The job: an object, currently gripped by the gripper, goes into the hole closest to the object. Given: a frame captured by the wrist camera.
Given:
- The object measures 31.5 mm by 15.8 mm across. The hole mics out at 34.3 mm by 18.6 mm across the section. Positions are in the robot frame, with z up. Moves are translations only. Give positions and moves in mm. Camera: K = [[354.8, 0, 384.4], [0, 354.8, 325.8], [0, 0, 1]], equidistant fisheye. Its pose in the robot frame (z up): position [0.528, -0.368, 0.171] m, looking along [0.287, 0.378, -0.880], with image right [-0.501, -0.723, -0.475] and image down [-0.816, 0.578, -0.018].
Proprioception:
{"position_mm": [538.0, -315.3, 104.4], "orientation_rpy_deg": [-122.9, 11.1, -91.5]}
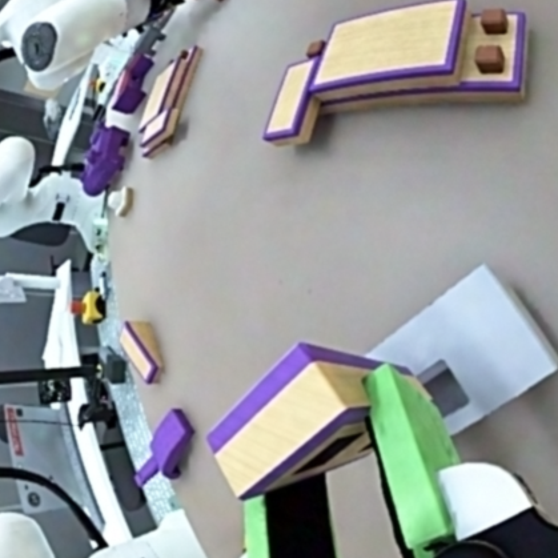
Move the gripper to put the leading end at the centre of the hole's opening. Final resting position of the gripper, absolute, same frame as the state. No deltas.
[535.0, -321.5, 91.8]

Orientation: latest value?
[-122.9, 11.1, -91.5]

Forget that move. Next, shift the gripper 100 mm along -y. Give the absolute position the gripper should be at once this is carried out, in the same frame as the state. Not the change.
[538.0, -415.3, 104.4]
